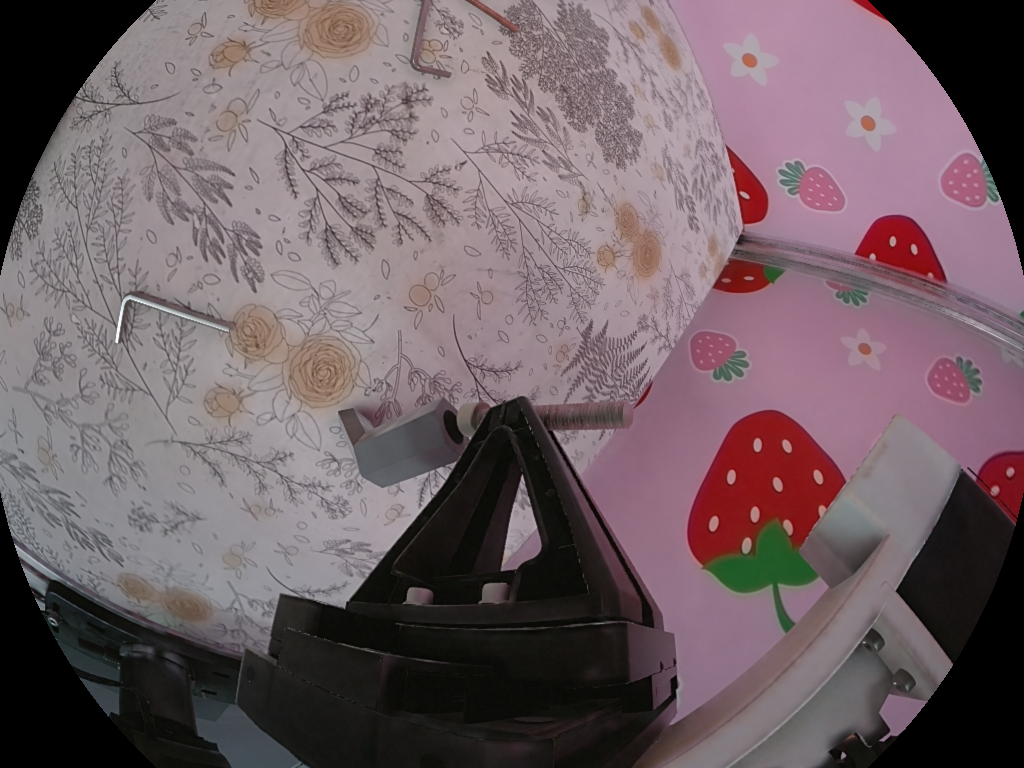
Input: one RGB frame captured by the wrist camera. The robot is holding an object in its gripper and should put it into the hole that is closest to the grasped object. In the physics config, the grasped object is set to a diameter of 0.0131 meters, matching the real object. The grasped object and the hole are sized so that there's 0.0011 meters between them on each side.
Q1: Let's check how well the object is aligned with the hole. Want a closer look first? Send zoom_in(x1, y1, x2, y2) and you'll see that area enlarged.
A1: zoom_in(360, 310, 580, 530)
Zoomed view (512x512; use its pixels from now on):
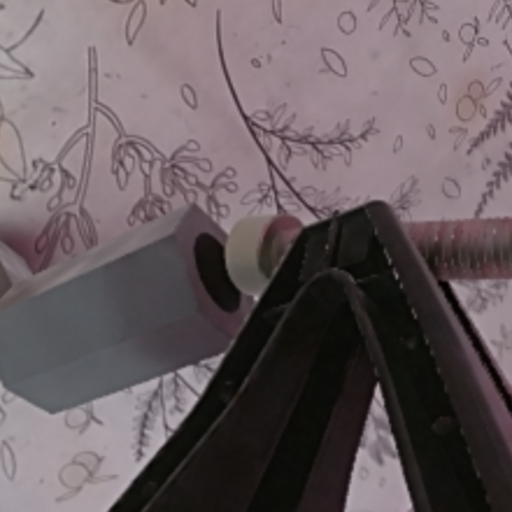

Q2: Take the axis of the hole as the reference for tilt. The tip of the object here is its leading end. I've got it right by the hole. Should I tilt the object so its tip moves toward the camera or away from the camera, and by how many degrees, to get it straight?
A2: Tip toward the camera, 25°

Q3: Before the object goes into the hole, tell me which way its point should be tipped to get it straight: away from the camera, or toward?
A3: Toward

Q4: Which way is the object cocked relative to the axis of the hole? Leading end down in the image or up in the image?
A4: up

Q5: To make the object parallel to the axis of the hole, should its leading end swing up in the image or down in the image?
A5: down

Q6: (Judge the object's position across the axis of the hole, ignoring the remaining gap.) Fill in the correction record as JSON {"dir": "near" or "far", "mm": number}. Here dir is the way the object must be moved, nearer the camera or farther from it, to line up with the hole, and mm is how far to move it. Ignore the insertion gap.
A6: {"dir": "far", "mm": 8.7}

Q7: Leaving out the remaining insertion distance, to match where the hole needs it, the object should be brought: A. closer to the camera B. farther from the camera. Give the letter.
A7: B
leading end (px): (251, 255)
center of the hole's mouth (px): (218, 272)
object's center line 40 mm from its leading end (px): (466, 249)
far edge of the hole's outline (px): (234, 265)
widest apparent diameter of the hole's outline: 86 px
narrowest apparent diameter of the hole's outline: 36 px
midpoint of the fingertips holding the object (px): (366, 243)
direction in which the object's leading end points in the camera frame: [-0.79, 0.08, 0.60]
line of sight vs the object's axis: 46°
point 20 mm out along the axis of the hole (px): (317, 230)
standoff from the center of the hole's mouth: 10.7 mm
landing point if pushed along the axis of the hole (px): (197, 277)
